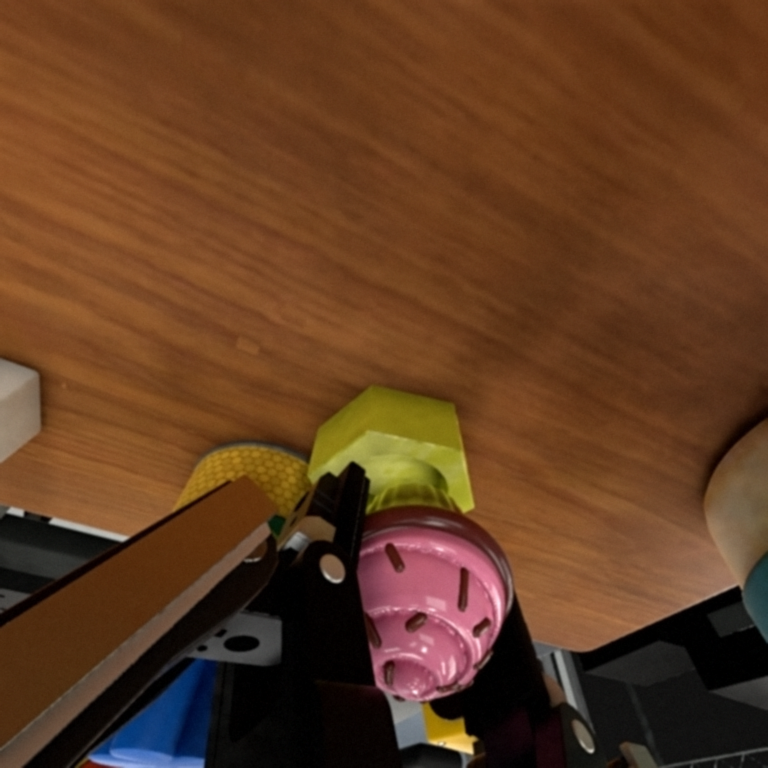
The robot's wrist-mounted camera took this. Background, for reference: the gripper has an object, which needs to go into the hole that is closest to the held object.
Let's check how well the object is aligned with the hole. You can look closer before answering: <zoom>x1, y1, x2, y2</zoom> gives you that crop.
<zoom>230, 310, 680, 760</zoom>
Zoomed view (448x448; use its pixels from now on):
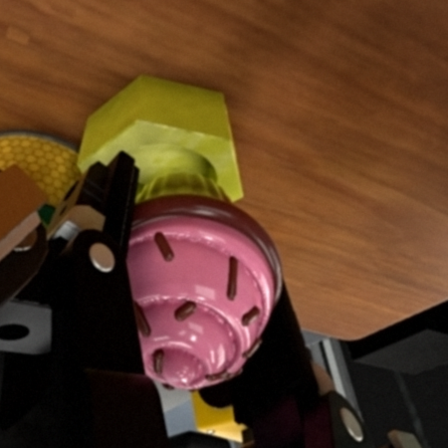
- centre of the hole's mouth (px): (162,182)
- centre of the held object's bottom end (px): (183,212)
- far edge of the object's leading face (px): (182,251)
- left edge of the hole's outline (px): (107,181)
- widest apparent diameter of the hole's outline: 111 px
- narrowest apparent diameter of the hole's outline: 69 px
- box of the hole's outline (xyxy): [107, 144, 217, 213]
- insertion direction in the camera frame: [0.03, -0.60, 0.80]
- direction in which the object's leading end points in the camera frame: [0.06, -0.33, 0.94]
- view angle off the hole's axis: 53°
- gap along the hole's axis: 12.6 mm
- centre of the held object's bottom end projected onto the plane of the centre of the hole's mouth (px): (182,181)
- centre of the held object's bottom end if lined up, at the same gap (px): (161,212)
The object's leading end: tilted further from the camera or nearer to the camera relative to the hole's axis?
further
